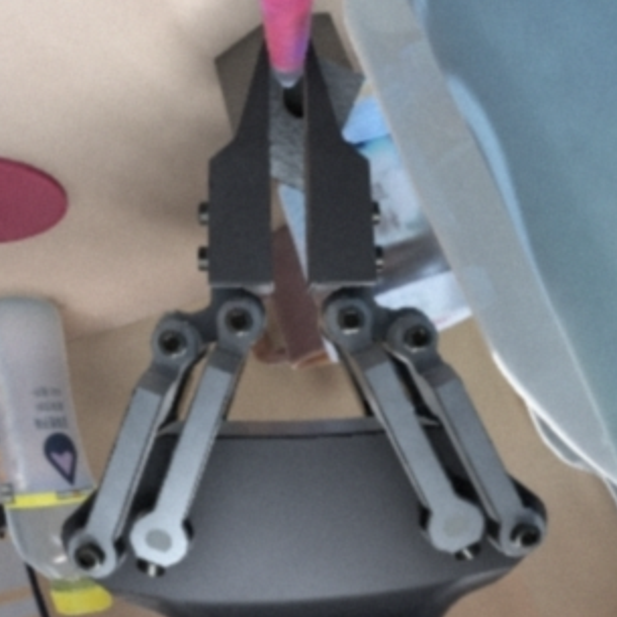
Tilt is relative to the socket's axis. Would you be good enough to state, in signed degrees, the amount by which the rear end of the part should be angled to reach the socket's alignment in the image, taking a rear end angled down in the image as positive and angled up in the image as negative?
+9°
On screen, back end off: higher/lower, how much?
Higher, 9°
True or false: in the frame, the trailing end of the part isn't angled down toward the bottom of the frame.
True
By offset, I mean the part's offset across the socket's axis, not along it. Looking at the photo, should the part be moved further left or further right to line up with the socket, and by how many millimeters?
Further right, 4.9 mm
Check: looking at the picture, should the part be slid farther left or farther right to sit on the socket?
Farther right
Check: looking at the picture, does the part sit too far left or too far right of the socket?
Too far left
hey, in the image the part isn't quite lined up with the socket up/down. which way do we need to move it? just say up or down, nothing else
down
